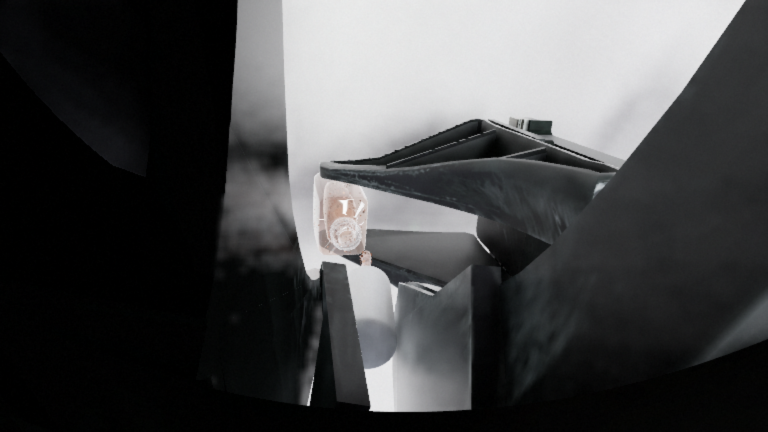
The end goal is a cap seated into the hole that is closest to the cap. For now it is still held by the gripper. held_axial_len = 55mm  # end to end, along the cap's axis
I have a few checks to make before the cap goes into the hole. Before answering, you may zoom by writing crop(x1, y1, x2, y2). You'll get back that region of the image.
crop(320, 210, 420, 310)
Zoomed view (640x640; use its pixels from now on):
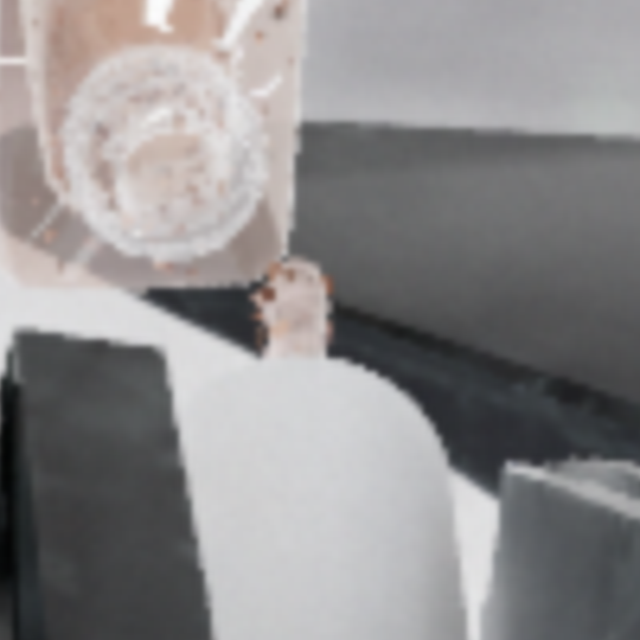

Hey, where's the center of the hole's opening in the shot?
[174, 182]

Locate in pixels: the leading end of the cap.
[293, 286]

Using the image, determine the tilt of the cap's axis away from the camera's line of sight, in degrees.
24

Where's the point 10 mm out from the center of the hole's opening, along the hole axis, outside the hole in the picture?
[196, 253]

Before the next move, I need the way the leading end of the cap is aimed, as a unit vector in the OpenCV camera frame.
[-0.04, -0.32, 0.95]

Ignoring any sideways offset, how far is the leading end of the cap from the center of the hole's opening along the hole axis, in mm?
10.2 mm

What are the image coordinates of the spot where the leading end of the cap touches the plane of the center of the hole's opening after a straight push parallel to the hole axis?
[265, 213]

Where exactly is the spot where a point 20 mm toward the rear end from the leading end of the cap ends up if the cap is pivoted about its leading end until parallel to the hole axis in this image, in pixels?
[359, 459]

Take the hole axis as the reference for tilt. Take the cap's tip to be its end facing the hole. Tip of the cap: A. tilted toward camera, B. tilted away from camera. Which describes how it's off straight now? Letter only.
B

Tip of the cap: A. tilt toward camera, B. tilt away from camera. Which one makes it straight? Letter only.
A

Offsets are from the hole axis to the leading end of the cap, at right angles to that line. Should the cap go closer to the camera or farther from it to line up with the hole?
Closer

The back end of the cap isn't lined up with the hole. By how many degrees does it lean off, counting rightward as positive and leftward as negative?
-8°

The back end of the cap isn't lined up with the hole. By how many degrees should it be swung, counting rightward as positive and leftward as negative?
+8°

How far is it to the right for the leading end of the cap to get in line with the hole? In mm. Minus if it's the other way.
-4.5
